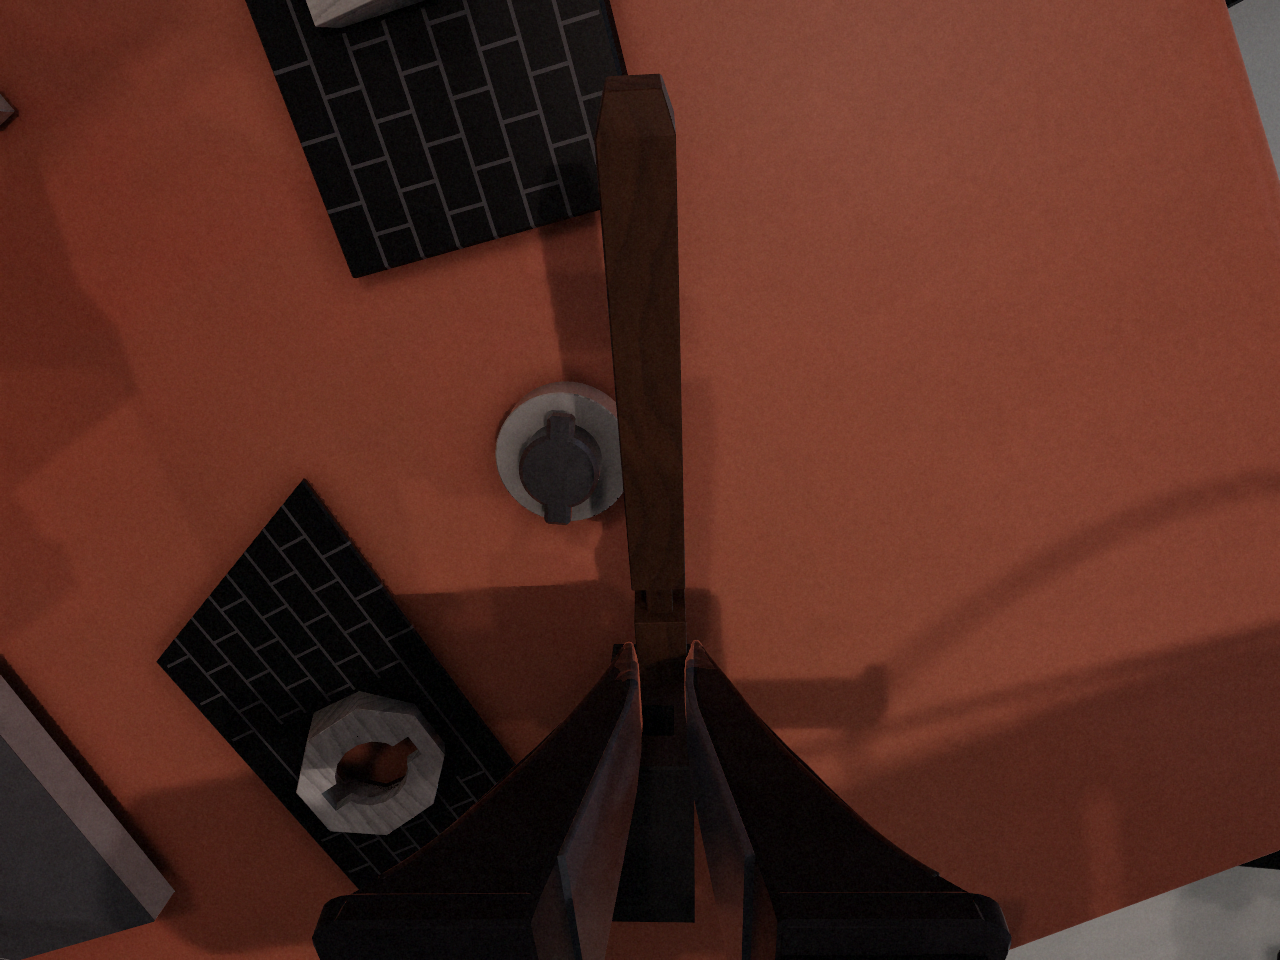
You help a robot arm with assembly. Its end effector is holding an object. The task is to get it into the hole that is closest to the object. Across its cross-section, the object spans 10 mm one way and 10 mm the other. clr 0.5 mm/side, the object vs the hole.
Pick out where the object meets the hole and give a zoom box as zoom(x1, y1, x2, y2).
zoom(450, 420, 870, 840)
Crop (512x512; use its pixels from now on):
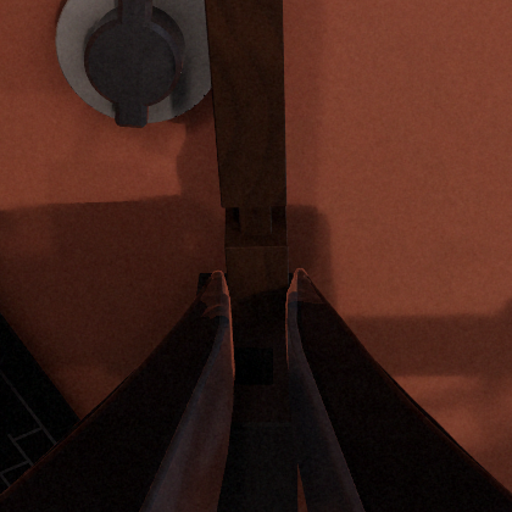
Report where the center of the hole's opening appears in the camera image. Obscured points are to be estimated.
[244, 365]
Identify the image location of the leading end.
[259, 298]
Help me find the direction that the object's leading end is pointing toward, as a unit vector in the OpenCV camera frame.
[0.05, 0.77, 0.64]
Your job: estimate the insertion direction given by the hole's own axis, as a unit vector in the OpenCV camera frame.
[0.03, 0.93, 0.37]
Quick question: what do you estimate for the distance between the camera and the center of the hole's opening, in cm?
19.9 cm
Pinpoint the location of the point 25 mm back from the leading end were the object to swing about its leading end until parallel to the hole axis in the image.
[256, 171]
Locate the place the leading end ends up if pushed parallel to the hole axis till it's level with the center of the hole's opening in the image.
[261, 398]
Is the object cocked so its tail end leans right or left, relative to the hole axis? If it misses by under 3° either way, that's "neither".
neither
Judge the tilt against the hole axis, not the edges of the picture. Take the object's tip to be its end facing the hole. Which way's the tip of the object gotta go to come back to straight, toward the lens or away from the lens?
Toward
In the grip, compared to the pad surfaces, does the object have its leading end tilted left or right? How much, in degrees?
0°
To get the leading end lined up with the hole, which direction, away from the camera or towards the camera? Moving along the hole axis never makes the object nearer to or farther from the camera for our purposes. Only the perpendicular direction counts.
Away
